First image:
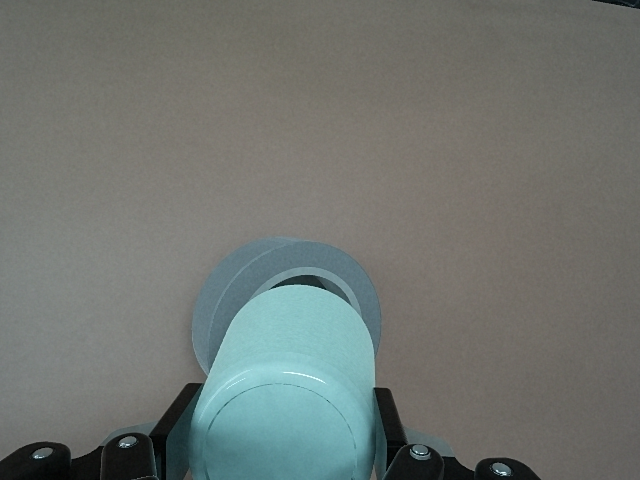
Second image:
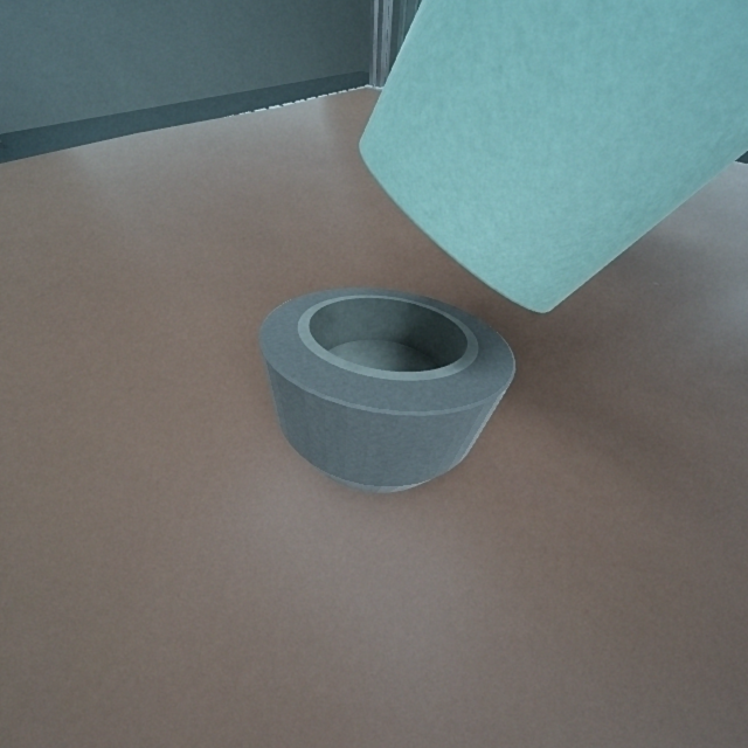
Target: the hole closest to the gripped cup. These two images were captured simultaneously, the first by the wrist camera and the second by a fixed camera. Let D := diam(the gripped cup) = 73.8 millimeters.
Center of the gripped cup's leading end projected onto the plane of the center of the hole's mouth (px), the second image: (429, 345)

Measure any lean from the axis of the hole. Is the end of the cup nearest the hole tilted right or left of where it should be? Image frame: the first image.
right

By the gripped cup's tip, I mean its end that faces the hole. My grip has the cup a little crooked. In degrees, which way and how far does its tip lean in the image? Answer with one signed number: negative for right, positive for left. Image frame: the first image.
-28°
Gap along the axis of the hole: 44.0 mm
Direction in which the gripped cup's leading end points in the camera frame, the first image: [0.02, -0.09, 1.00]
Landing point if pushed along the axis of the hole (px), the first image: (266, 335)
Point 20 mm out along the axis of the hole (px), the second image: (395, 282)
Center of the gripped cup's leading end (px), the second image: (464, 224)
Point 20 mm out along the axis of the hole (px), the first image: (318, 346)

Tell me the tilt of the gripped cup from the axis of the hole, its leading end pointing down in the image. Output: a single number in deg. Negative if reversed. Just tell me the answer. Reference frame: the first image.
0
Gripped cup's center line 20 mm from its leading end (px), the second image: (524, 146)
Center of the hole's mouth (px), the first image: (303, 336)

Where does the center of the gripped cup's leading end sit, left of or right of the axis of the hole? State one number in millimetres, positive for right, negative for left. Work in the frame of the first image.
-23.1

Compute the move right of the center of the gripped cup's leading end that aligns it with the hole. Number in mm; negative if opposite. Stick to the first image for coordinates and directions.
23.1

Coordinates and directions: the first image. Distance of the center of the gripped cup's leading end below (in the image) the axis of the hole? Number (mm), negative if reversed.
-4.1

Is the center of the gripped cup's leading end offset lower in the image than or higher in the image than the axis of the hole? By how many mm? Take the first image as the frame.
Higher, 4.1 mm
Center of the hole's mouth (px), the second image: (388, 325)
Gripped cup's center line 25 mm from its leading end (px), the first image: (293, 381)
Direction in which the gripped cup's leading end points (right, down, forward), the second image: [-0.48, 0.51, 0.71]
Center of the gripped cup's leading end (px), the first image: (297, 359)

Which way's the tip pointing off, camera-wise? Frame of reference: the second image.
Away from the camera.

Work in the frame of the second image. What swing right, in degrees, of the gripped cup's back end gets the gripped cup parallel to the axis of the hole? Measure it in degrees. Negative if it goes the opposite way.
-26

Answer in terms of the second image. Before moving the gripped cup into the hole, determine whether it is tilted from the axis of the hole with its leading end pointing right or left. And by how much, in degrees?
Left, 26°

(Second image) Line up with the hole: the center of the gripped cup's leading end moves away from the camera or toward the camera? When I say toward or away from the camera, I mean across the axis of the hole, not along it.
Away
